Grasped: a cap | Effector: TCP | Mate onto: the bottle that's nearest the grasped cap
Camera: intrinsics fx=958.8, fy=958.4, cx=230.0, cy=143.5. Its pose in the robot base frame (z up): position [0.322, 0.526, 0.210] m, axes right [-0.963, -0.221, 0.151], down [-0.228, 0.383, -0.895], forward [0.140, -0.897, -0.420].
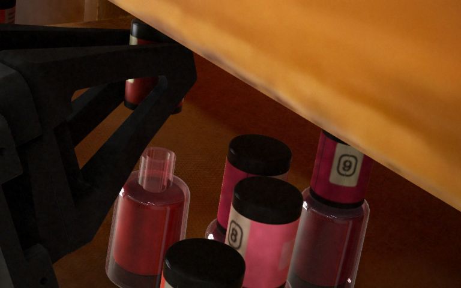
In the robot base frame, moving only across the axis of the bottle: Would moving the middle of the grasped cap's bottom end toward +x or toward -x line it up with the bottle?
-x

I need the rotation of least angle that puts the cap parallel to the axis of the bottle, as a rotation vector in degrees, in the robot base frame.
[-8, -3, 0]

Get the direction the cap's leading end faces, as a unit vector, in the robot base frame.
[-0.06, 0.14, -0.99]

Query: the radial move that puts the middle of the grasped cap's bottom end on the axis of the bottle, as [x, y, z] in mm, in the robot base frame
[-6.1, 6.9, 0.0]

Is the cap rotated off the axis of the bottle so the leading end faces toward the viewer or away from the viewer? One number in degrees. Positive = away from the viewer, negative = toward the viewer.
-9

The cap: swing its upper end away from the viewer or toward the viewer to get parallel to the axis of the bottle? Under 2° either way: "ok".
toward

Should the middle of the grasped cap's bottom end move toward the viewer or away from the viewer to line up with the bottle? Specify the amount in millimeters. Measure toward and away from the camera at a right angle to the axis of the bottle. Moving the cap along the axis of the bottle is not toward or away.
8 mm toward

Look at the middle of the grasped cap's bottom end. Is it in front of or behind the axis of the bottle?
behind

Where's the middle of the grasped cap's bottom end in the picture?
(153, 106)

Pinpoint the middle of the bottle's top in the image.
(158, 154)

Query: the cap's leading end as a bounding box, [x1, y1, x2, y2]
[123, 99, 181, 114]

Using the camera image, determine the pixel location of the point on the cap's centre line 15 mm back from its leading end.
(157, 67)

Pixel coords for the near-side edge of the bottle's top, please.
(157, 162)

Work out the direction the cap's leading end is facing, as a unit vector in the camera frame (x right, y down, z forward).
[-0.12, 0.95, 0.28]

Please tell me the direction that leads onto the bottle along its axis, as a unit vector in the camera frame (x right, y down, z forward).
[-0.15, 0.90, 0.42]

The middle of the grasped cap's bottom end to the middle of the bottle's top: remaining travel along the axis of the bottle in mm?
15 mm

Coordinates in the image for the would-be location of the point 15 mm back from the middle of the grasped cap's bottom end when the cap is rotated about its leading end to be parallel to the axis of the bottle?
(157, 69)

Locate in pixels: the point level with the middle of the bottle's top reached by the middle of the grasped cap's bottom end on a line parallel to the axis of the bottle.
(148, 143)

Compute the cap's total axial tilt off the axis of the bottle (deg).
9
